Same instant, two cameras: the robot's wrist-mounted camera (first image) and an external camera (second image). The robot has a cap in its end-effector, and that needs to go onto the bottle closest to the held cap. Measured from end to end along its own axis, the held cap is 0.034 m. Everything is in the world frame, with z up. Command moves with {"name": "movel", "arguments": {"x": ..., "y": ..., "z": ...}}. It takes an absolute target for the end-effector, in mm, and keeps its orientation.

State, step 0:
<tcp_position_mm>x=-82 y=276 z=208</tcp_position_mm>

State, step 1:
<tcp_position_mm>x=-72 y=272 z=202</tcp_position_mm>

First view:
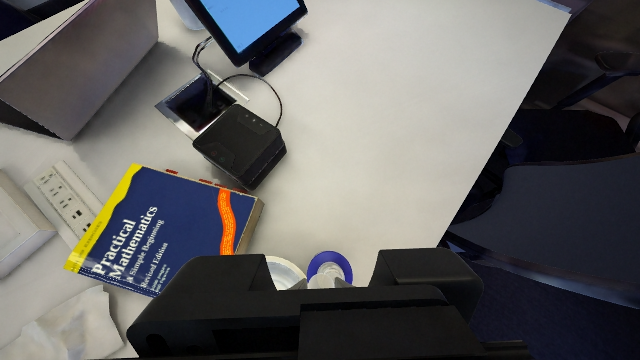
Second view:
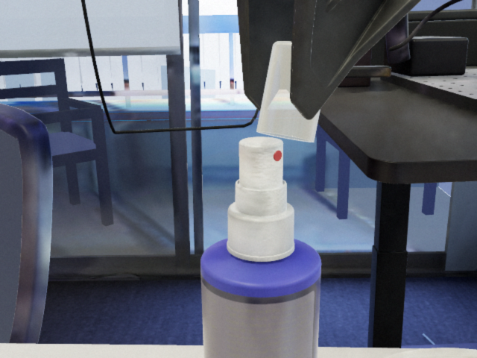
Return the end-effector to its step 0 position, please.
{"name": "movel", "arguments": {"x": -82, "y": 276, "z": 208}}
